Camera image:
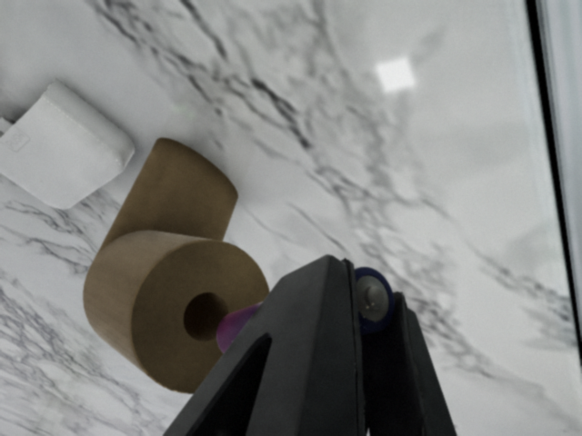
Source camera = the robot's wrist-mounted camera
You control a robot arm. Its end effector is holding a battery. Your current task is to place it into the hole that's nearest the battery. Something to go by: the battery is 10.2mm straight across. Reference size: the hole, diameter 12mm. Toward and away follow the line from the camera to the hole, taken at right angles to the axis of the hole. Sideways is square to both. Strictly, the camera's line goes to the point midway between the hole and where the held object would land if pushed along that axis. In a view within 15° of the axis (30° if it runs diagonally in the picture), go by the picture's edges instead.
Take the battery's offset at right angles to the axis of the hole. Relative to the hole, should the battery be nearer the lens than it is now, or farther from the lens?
Farther

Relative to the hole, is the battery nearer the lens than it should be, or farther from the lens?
Nearer

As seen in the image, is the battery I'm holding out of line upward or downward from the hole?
downward

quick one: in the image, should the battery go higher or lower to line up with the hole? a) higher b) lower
a

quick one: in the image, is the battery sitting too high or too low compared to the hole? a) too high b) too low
b

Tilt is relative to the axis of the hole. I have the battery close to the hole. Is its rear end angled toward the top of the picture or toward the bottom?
Top

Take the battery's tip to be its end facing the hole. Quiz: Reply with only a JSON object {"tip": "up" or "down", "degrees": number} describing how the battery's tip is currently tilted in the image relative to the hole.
{"tip": "down", "degrees": 19}
